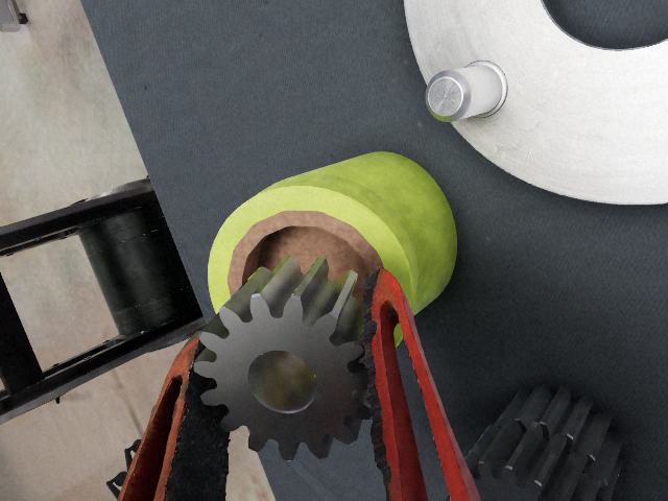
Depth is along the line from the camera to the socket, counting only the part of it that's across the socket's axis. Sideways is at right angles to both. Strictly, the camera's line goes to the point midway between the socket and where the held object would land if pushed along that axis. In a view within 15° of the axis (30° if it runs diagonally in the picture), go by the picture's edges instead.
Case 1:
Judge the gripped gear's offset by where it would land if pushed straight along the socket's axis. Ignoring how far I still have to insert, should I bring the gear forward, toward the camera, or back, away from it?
I should bring it back.
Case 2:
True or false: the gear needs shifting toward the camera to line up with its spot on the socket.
False
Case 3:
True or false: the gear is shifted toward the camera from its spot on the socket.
True
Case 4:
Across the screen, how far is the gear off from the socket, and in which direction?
6.8 mm to the right
